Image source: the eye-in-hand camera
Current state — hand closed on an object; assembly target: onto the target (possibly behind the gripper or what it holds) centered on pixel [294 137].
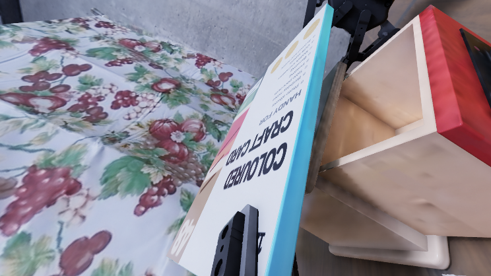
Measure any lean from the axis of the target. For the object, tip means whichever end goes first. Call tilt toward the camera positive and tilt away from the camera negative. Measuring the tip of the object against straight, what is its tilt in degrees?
-15.4°
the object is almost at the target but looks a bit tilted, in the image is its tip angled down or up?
its tip is angled down.
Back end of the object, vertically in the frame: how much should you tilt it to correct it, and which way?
2.9°, down
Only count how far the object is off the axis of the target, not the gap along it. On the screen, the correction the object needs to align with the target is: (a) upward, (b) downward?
(a) upward
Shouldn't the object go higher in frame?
Yes
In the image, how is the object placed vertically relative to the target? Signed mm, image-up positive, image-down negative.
-8.3 mm
